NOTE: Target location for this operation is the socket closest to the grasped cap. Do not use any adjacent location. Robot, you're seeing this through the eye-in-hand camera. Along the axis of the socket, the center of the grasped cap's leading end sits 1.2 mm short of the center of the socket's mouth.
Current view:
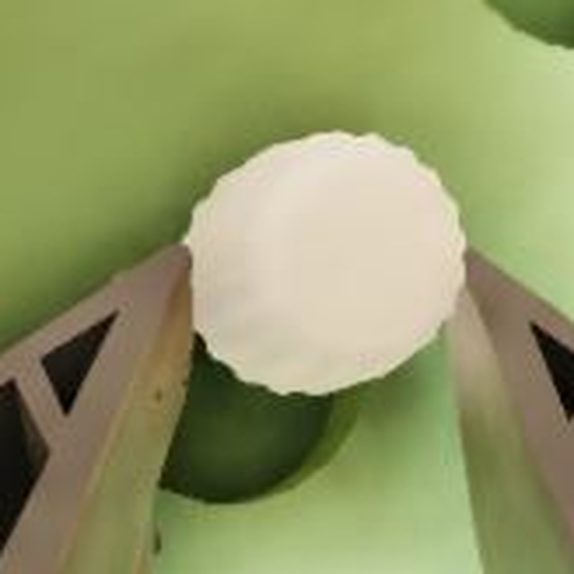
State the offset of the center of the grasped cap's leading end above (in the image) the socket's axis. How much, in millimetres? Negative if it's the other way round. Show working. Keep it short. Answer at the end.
Leading end at (302, 272), socket at (231, 360)
Gap along the axis ≈ 1.2 mm
Pushed straight in, it lands at (298, 276)
Its miss has a component of 88.3 px up in the image
Scale that way ≈ 15.68 px/mm
Offset = 88.3 / 15.68 = 5.6 mm
Final answer: +5.6
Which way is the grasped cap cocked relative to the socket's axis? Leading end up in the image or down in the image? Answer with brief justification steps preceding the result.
Leading end at (302, 272)
10 mm back along its center line: (342, 255)
If it were straight, that would be at (341, 235)
The difference has a component of 20.0 px down in the image
At about 17.73 px/mm, that's 20.0 / 17.73 = 1.1 mm
Its tail end leans asin(1.1 / 10) = 6° that way, so its leading end points up in the image
Final answer: up
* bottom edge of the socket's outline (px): (227, 505)
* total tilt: 6°
